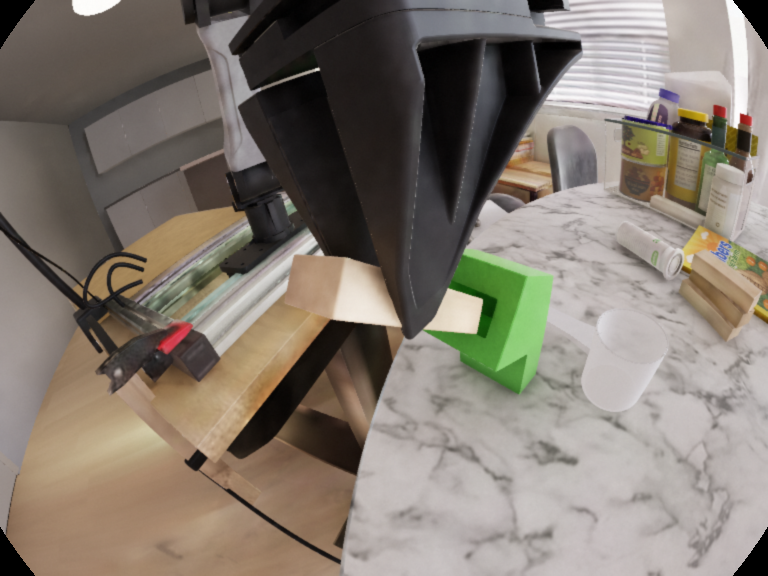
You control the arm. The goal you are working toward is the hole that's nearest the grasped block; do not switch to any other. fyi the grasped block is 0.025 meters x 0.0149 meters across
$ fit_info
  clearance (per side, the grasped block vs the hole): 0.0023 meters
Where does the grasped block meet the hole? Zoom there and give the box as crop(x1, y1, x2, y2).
crop(250, 200, 620, 570)
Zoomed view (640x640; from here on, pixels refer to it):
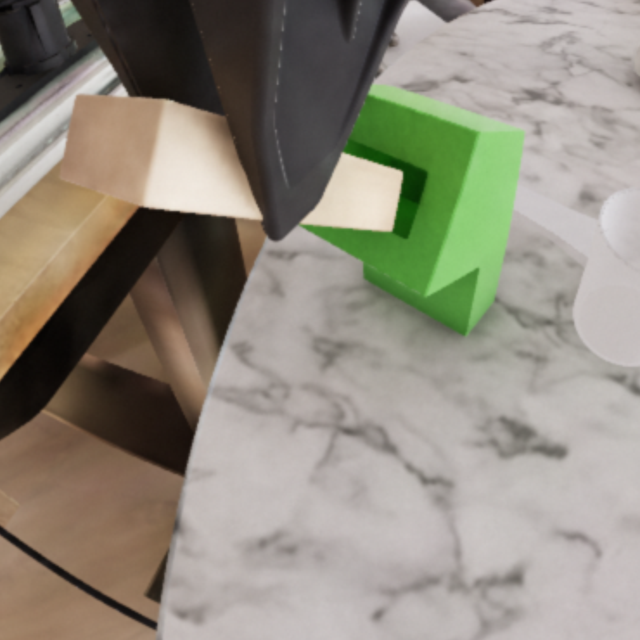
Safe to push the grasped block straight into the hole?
Not yet. Tilt the grasped block's rear end 10° toward the bottom of the picture and 7° further from the camera, pivoting on its leading end. Roll it 13° clockwise, as seen from its rear end. Shift the grasped block 1.9 mm further from the camera. Then slide it straight in.
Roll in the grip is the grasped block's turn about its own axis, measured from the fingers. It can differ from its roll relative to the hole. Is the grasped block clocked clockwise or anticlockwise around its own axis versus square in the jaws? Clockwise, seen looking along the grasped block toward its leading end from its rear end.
Anticlockwise
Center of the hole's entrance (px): [373, 186]
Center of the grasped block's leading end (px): [355, 193]
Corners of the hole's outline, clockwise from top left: [340, 135], [428, 171], [407, 240], [324, 198]
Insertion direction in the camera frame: [0.74, -0.04, 0.67]
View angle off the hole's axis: 34°
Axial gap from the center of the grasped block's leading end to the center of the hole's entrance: 11.6 mm
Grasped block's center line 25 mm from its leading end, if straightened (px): [289, 205]
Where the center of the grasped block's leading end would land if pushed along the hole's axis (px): [379, 189]
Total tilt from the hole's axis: 13°
